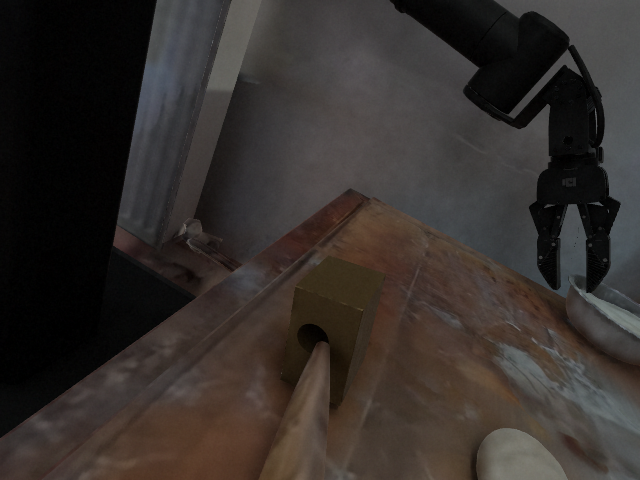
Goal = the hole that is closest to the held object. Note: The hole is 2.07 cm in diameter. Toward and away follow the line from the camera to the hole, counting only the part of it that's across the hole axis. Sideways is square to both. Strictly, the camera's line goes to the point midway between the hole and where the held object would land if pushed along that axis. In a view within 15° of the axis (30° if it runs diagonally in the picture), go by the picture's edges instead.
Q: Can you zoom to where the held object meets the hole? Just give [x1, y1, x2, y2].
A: [250, 300, 390, 440]
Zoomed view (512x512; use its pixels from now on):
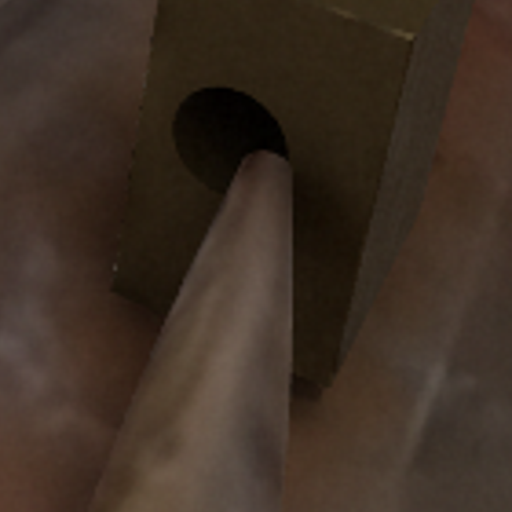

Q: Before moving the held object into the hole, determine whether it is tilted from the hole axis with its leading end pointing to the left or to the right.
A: left

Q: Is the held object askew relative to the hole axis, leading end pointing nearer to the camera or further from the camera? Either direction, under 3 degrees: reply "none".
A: nearer

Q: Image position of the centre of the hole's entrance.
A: (229, 143)

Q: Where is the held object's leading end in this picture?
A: (268, 161)

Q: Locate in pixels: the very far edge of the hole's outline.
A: (201, 182)

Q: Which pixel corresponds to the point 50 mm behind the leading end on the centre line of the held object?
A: (205, 432)

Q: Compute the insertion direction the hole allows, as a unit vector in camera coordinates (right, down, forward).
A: [0.38, -0.29, 0.88]

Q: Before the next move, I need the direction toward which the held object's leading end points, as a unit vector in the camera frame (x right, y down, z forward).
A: [0.18, -0.50, 0.85]

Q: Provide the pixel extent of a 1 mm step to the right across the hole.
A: 6.1

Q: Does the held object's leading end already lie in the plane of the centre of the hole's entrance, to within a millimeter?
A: yes

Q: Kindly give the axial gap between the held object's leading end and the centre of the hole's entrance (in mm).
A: 0.4 mm

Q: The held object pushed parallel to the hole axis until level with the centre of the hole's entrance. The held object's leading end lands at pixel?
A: (269, 160)

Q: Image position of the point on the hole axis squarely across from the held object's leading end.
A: (228, 144)
